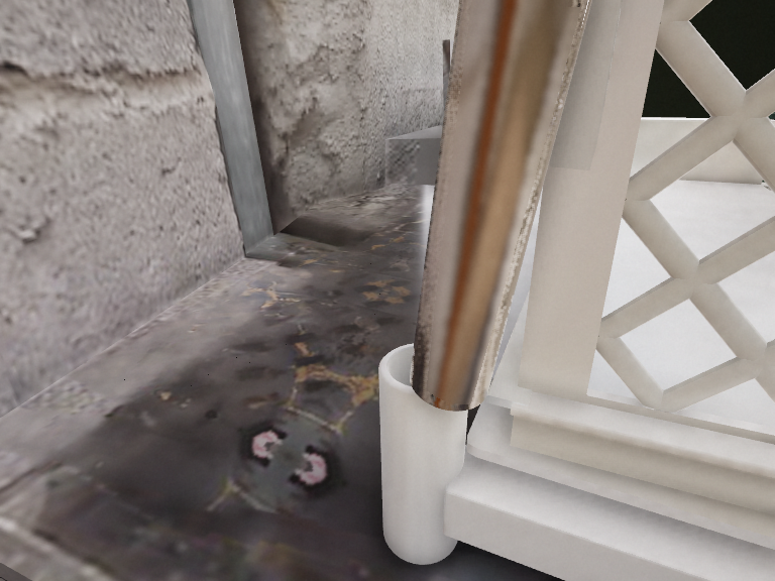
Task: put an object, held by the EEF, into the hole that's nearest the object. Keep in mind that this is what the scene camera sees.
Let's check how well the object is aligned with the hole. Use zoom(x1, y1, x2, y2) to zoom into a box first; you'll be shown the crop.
zoom(200, 60, 640, 500)
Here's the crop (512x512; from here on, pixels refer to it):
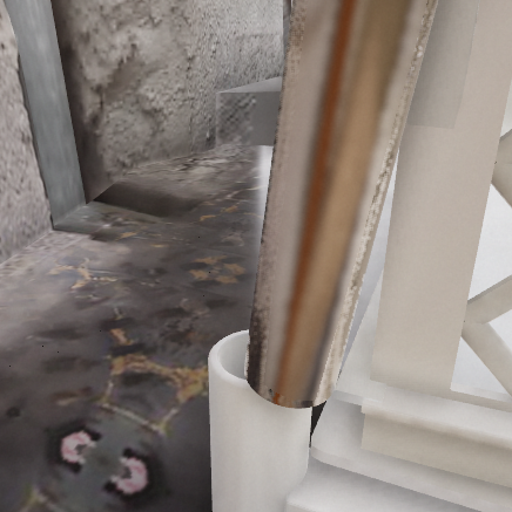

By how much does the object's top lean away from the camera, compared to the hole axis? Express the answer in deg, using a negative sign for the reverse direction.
-8

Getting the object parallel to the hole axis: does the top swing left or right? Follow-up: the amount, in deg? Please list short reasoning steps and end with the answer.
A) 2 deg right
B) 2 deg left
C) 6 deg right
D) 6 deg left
Leading end at (289, 373)
30 mm back along its center line: (320, 217)
If it were straight, that would be at (298, 204)
The difference has a component of 21.7 px right
At about 7.08 px/mm, that's 21.7 / 7.08 = 3.1 mm
Its top leans asin(3.1 / 30) = 6° that way, so its leading end points left
Final answer: D

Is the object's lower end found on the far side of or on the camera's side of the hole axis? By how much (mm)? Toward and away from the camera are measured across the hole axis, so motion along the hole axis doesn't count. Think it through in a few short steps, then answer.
Leading end at (289, 373), hole at (261, 355)
Gap along the axis ≈ 3.2 mm
Pushed straight in, it lands at (288, 388)
Its miss has a component of 32.1 px towards the camera
Scale that way ≈ 3.23 px/mm
Offset = 32.1 / 3.23 = 9.9 mm
Final answer: 9.9 mm to the camera's side
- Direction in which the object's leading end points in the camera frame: [-0.07, 0.84, 0.54]
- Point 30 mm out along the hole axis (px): (264, 204)
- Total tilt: 10 deg
